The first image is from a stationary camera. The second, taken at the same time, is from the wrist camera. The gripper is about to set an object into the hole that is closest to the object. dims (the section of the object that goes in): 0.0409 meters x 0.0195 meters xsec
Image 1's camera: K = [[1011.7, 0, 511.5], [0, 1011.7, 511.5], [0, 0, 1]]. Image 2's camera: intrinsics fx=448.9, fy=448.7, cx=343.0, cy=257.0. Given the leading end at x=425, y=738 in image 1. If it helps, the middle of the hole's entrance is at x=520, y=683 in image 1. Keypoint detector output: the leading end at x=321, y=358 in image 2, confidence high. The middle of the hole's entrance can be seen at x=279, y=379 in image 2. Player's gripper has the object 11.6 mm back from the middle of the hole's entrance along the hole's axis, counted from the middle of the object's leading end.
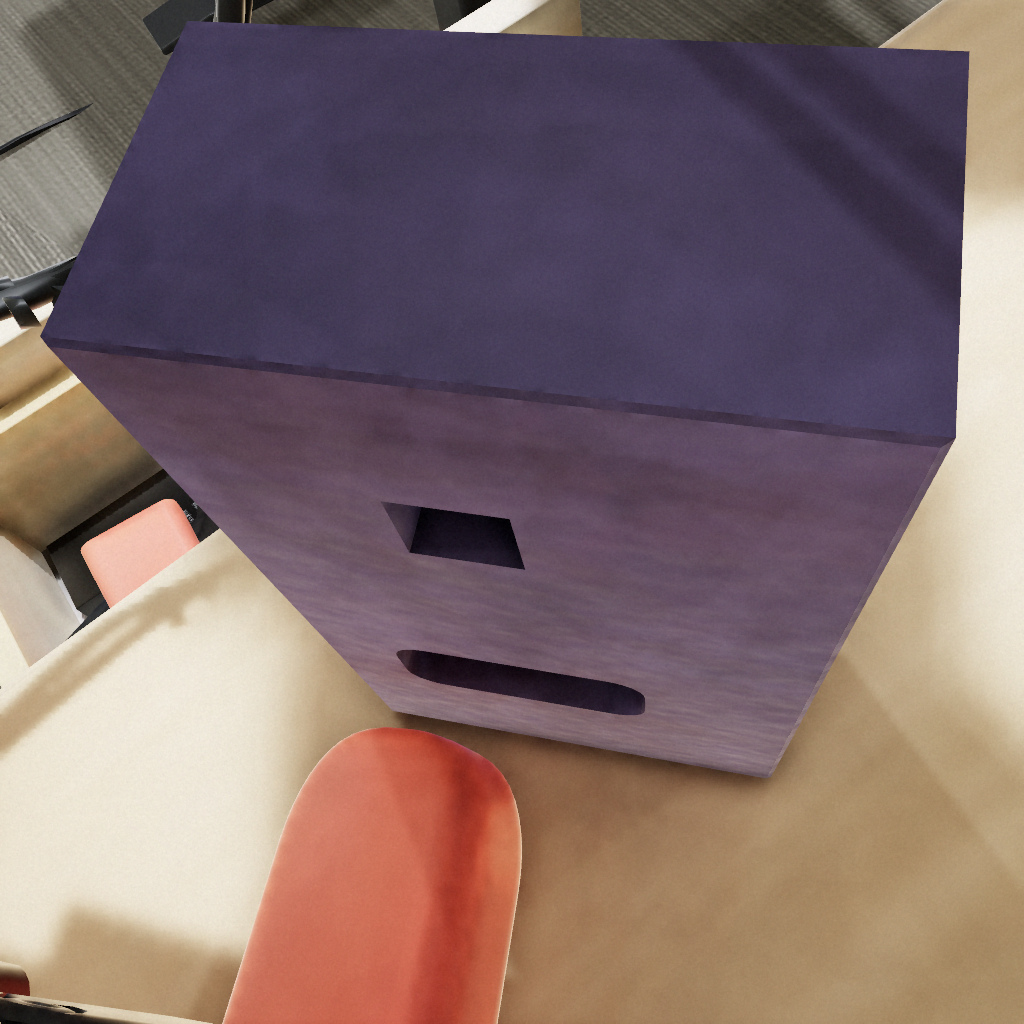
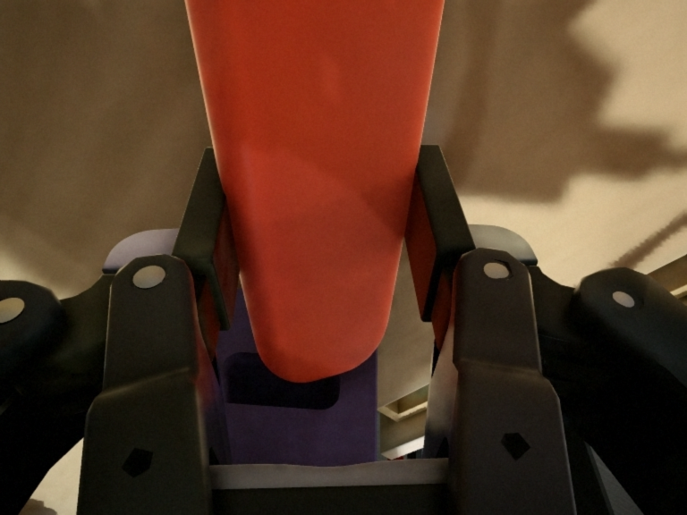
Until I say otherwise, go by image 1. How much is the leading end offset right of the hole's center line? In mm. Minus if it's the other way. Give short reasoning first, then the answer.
Leading end at x=425, y=738, hole at x=520, y=683
Gap along the axis ≈ 11.6 mm
Pushed straight in, it lands at x=441, y=671
Its miss has a component of 80.1 px left
Scale that way ≈ 5.92 px/mm
Offset = 80.1 / 5.92 = 13.5 mm
Final answer: -13.5

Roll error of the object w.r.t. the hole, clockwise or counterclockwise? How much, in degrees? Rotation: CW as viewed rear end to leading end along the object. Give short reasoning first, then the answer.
Across its leading end, its midline runs from x=377, y=734 to x=476, y=743
Matched to the hole, that would run from x=366, y=728 to x=484, y=749
So it's rolled about 23° counterclockwise
Final answer: counterclockwise, 23°

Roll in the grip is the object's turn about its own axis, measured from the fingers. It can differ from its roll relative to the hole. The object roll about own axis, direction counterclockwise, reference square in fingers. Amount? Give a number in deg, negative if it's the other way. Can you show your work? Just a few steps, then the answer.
Across its leading end, its midline runs from x=377, y=734 to x=476, y=743
Square in the fingers, that would run from x=368, y=729 to x=483, y=748
So it's rolled about 16° counterclockwise
Final answer: 16

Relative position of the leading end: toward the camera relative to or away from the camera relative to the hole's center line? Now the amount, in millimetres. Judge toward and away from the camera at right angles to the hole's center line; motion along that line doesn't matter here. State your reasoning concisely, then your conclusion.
Image 1: leading end at x=425, y=738, hole at x=520, y=683
Image 2: leading end at x=321, y=358, hole at x=279, y=379
Let g be the gap along the axis, d the offset away from image 1's camera, and s the offset to the right in image 1
s ≈ -13.5 mm
In image 1 it looks 12.2 mm out along the axis: 0.97 g + 0.24 d + 0.01 s = 12.2
In image 2 it looks 4.5 mm out along the axis: 0.55 g + 0.74 d + 0.38 s = 4.5
Solving: g = 11.6 mm, d = 4.4 mm
Final answer: away, 4.4 mm
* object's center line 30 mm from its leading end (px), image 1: x=378, y=929
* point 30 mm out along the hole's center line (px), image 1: x=482, y=869
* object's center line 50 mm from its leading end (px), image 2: x=320, y=240
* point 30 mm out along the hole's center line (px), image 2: x=273, y=322
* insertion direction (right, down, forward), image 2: [-0.03, 0.75, 0.66]
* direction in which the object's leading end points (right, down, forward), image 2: [-0.03, 0.74, 0.67]
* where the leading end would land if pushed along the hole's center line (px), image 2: x=321, y=378

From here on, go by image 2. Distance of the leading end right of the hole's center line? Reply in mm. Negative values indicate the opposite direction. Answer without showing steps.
14.2

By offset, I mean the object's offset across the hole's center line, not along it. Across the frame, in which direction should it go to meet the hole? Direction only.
left
